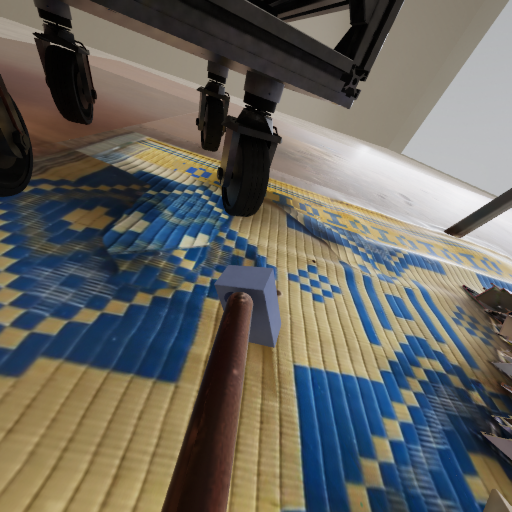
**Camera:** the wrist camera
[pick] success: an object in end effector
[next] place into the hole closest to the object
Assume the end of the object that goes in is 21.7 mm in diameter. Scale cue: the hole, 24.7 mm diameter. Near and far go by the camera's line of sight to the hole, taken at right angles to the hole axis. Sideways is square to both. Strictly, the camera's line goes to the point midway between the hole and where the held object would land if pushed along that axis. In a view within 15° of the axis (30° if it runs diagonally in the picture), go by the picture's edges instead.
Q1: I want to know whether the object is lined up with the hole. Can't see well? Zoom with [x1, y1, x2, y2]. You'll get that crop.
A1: [110, 260, 300, 450]
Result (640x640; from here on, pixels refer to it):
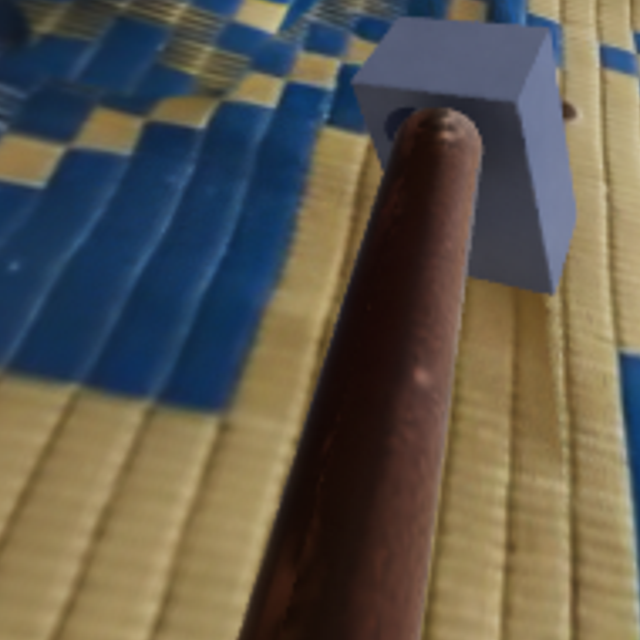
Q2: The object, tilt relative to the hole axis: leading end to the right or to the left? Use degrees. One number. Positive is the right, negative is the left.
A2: -11
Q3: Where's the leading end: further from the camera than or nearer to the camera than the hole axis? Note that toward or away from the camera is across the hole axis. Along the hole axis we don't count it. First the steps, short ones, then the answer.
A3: Leading end at [439, 139], hole at [425, 140]
Gap along the axis ≈ 10.2 mm
Pushed straight in, it lands at [455, 111]
Its miss has a component of 40.3 px nearer to the camera
Scale that way ≈ 2.34 px/mm
Offset = 40.3 / 2.34 = 17.2 mm
=> Nearer
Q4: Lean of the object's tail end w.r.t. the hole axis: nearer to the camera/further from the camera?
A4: Nearer
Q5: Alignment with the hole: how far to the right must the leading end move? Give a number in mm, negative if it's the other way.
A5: -3.2
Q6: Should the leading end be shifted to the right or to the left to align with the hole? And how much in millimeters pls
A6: 3.2 mm left
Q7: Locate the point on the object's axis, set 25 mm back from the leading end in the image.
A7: [423, 215]
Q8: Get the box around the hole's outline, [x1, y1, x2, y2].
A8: [384, 107, 467, 172]
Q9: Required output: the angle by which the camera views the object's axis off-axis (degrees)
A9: 41
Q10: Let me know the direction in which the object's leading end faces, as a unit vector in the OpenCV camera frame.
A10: [0.08, -0.45, 0.89]
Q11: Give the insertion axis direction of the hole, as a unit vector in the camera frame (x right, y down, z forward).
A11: [0.33, -0.55, 0.77]
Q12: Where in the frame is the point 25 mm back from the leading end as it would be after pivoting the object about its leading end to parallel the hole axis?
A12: [395, 221]
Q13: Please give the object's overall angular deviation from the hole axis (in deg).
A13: 17
